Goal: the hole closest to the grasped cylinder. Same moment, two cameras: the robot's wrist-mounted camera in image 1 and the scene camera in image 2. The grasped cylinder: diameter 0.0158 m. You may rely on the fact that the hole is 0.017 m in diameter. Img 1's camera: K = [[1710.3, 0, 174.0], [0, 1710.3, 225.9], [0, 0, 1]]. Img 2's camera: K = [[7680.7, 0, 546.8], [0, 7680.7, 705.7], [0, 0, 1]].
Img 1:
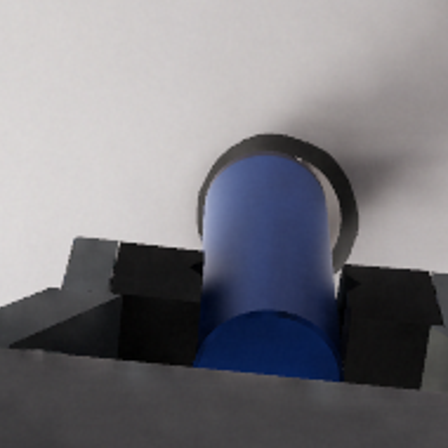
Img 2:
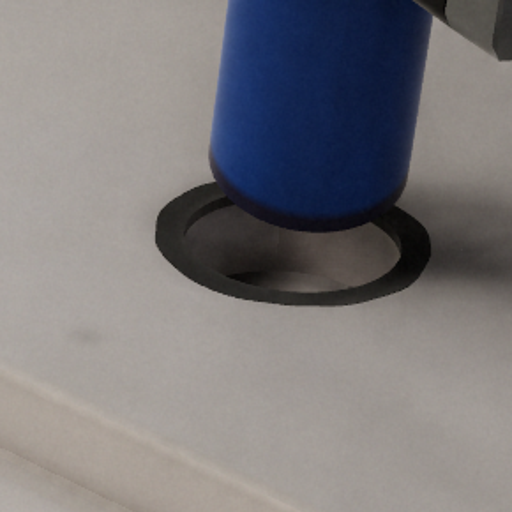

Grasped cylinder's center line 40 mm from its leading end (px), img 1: (267, 342)
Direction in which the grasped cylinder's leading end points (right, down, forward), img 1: [0.04, -0.38, 0.92]
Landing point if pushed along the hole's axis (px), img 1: (273, 200)
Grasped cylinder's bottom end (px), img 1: (265, 206)
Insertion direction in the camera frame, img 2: [-0.09, 0.85, 0.51]
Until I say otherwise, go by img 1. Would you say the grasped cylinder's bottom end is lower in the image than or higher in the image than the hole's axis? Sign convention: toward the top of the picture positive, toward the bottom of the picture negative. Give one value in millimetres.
+2.2
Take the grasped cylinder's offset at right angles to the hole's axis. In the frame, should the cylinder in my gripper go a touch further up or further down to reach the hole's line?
down
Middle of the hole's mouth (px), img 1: (277, 217)
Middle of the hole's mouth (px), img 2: (292, 240)
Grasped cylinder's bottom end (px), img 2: (307, 165)
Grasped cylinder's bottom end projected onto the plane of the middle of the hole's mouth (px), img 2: (302, 228)
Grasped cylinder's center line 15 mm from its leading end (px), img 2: (327, 27)
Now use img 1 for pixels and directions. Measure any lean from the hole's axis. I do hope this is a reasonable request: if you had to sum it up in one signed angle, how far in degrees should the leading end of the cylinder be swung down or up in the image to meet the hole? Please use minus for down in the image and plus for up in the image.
-14°
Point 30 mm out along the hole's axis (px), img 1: (231, 253)
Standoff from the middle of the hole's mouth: 5.6 mm
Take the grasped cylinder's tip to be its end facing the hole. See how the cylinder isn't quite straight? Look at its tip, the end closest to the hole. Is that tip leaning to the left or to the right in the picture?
Left
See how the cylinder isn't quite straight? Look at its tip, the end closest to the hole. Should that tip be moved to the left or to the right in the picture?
Right
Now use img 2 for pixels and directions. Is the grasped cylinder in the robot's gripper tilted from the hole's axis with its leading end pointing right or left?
Left
